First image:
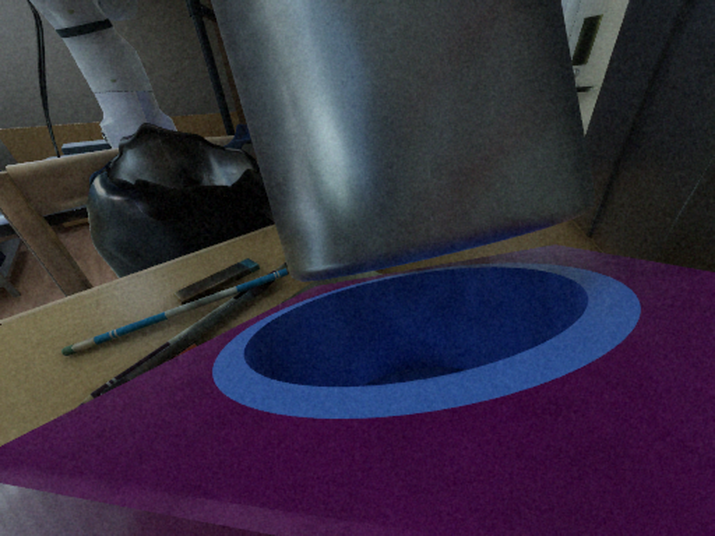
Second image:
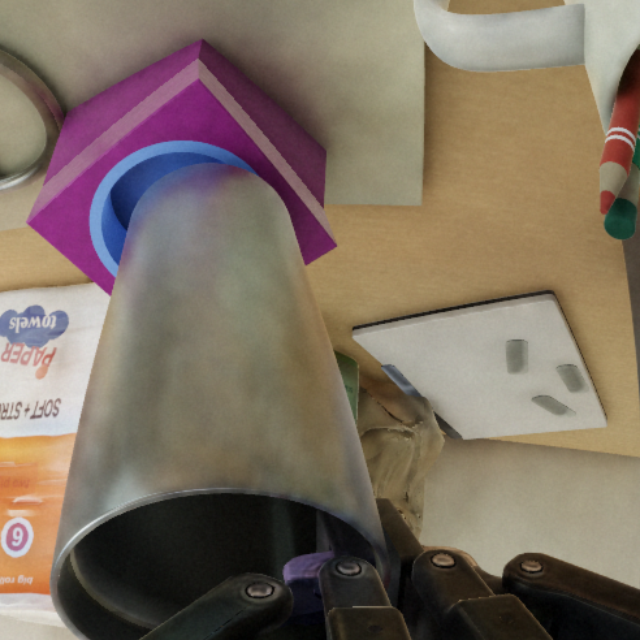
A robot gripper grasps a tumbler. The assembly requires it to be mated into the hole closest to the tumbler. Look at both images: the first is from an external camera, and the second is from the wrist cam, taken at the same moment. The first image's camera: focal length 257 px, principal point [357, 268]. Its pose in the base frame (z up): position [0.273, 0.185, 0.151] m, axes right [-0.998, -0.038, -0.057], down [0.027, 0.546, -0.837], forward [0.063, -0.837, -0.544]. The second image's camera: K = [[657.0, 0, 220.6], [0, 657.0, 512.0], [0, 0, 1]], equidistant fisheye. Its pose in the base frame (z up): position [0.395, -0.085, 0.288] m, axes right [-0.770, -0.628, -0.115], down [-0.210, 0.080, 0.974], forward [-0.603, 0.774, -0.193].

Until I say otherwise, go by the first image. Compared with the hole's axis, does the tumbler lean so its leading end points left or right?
right

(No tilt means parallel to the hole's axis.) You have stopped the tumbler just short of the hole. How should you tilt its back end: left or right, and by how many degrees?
Right, 2.0°

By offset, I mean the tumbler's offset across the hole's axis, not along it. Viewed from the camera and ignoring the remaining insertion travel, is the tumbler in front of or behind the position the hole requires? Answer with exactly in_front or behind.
behind

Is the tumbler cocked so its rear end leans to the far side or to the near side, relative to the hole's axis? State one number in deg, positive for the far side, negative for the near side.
1.4

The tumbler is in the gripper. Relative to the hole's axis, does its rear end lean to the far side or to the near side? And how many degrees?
far side, 1.4 degrees

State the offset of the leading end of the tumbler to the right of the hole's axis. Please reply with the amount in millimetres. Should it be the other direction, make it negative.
9.4

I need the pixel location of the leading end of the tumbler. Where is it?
[421, 248]

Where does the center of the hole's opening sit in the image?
[396, 301]

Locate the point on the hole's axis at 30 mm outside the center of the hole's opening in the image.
[371, 184]

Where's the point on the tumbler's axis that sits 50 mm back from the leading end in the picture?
[378, 66]

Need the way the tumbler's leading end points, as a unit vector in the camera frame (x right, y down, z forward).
[0.25, 0.97, 0.07]

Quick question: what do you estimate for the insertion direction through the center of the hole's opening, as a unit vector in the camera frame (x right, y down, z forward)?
[0.22, 0.97, 0.10]

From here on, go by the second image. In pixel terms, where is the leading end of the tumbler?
[210, 236]

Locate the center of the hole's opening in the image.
[181, 225]

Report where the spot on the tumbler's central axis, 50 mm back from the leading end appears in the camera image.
[211, 291]

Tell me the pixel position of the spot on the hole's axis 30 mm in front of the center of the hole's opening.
[180, 256]

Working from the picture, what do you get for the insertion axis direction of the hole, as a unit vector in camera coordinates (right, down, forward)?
[-0.03, -0.78, 0.62]

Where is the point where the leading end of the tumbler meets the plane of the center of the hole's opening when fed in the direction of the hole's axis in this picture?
[209, 225]

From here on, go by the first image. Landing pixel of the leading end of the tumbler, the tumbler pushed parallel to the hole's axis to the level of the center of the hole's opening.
[429, 287]
